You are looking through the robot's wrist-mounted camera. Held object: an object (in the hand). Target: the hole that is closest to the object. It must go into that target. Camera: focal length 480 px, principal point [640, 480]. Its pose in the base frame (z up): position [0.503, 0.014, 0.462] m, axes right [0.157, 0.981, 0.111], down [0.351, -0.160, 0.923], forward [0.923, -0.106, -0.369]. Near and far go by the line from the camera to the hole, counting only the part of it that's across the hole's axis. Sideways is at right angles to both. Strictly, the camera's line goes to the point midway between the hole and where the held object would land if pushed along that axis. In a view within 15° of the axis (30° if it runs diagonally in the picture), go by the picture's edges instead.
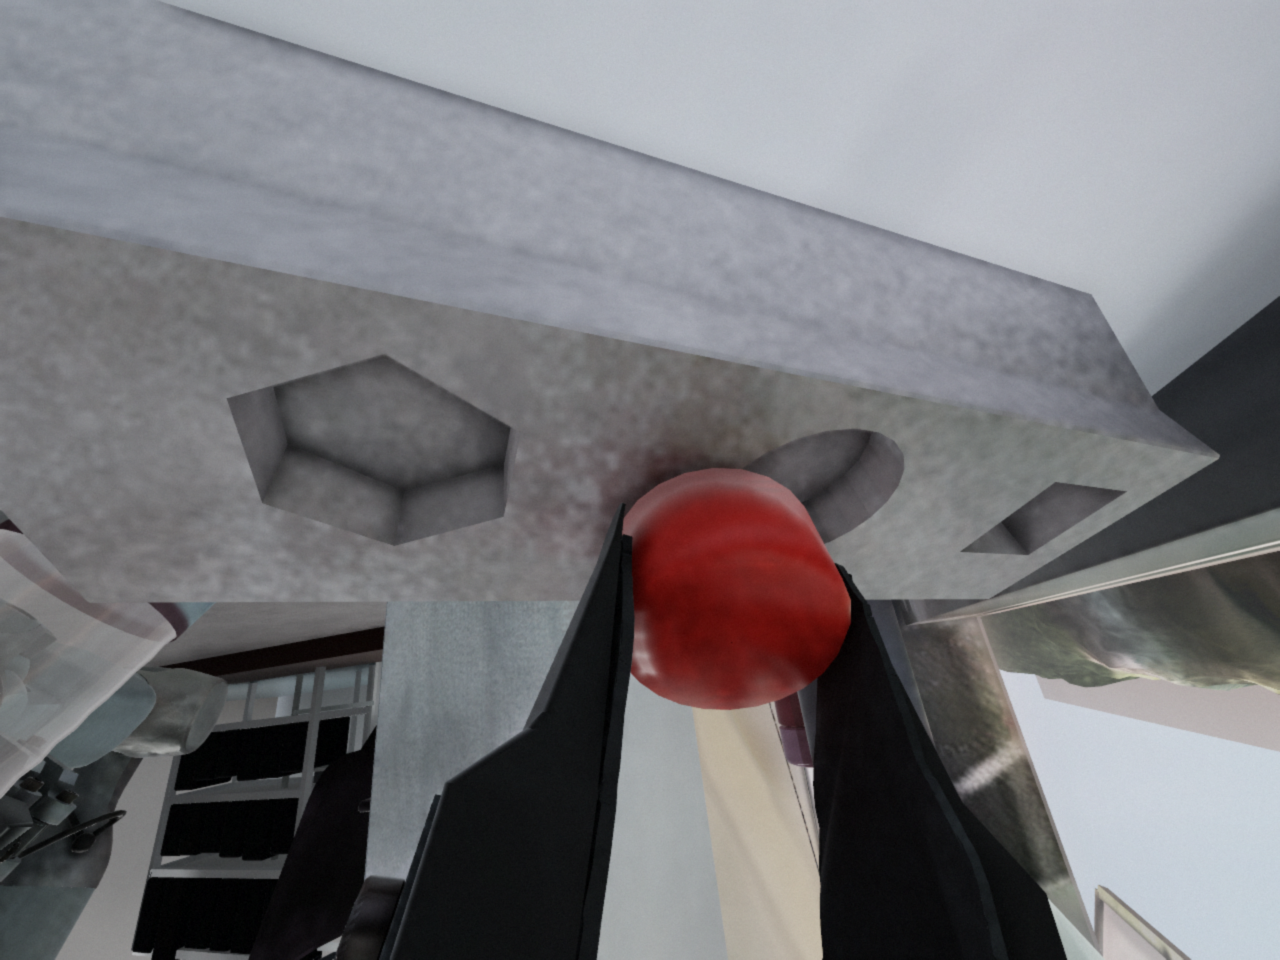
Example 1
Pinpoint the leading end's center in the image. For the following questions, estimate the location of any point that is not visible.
[713, 553]

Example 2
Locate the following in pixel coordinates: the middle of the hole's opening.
[803, 503]

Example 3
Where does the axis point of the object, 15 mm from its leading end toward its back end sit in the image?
[728, 627]

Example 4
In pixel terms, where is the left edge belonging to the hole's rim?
[710, 538]

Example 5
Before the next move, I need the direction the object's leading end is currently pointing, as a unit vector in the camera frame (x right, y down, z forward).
[0.00, -0.52, 0.86]

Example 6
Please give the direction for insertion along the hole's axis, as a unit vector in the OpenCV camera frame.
[-0.18, -0.74, 0.64]

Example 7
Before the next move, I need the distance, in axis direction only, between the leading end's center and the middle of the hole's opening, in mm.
5.8 mm

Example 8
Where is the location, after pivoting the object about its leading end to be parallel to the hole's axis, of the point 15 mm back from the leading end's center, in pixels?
[743, 645]

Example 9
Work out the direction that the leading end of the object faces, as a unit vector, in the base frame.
[0.61, -0.01, -0.79]

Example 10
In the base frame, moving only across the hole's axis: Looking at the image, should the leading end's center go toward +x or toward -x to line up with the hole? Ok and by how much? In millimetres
+x, 2.0 mm

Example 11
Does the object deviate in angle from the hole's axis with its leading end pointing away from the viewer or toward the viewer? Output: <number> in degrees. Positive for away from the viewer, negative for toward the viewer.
+21

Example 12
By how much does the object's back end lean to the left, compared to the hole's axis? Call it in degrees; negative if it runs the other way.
+2

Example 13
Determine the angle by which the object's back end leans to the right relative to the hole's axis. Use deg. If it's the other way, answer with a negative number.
-2

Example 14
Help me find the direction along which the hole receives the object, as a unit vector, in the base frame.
[0.31, -0.12, -0.94]

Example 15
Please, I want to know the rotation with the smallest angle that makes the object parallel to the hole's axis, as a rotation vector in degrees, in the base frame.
[-5, 20, -4]

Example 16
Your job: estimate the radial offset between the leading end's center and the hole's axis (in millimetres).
17.1 mm
